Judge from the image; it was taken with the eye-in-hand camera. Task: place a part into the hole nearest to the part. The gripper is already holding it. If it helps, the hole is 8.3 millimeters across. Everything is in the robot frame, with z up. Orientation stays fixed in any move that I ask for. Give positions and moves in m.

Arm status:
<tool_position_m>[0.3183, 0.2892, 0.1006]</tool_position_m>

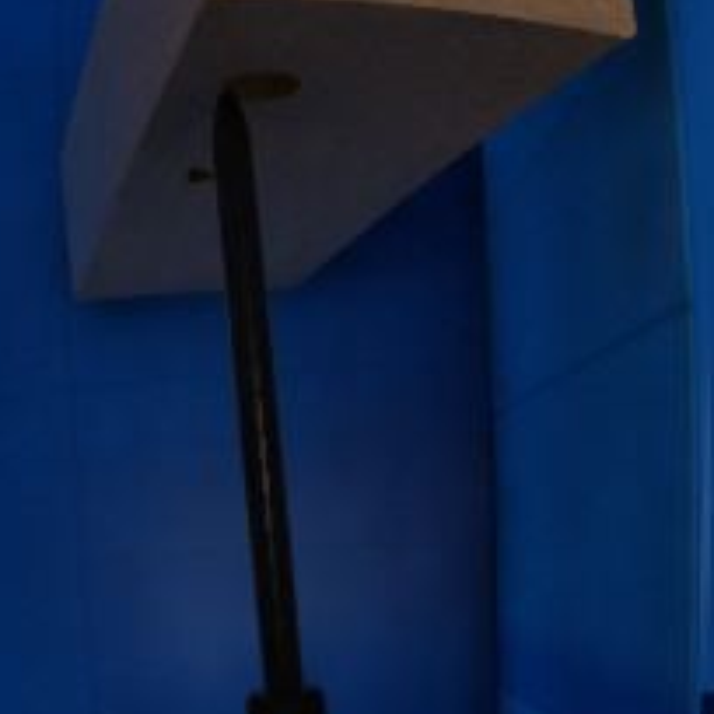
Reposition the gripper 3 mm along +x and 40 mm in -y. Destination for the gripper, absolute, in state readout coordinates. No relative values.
[0.3213, 0.2492, 0.1006]
